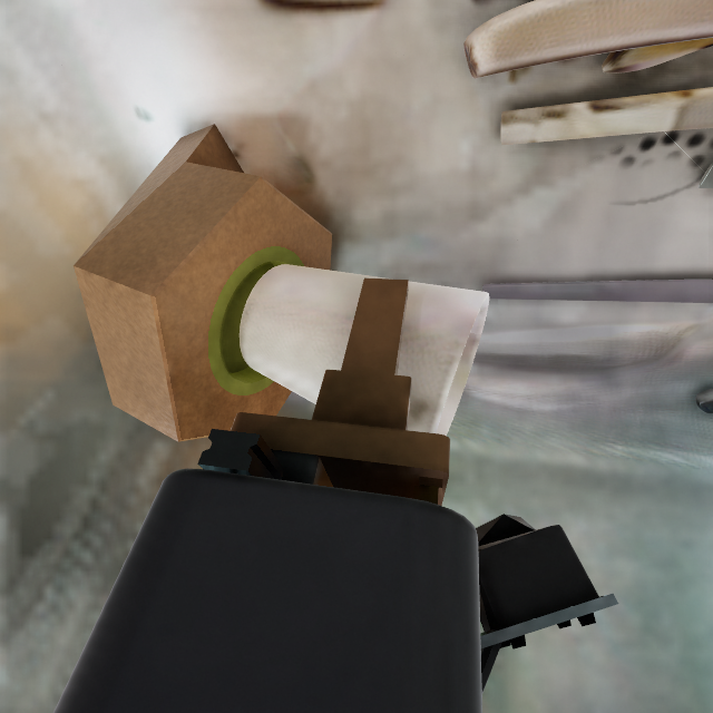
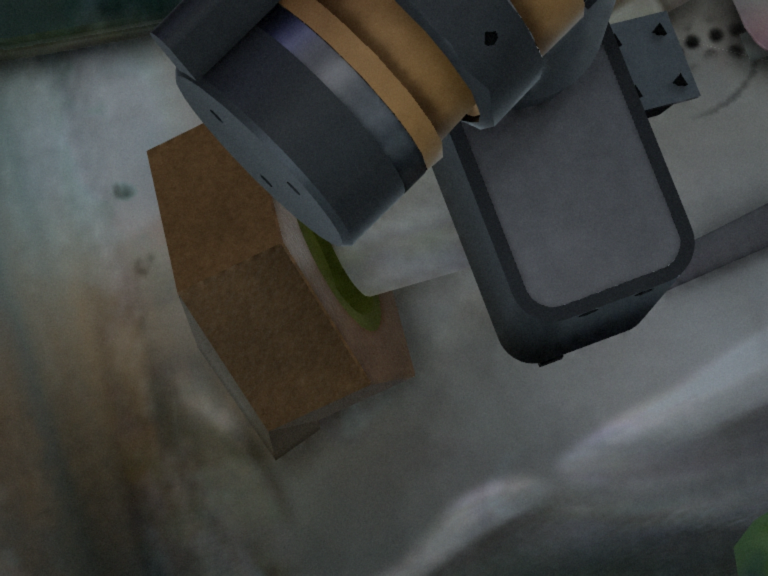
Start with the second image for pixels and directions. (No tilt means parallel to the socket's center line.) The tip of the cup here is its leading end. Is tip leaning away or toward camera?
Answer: toward
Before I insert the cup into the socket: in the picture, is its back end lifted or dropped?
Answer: Dropped
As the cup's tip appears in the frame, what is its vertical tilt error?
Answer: Tip tilted up
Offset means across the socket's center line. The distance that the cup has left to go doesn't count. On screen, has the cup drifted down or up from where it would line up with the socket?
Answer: Up
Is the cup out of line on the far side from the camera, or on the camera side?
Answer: On the far side from the camera, 2.8 mm.
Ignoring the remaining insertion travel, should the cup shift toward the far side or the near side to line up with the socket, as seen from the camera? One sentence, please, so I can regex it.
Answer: It should shift toward the near side.
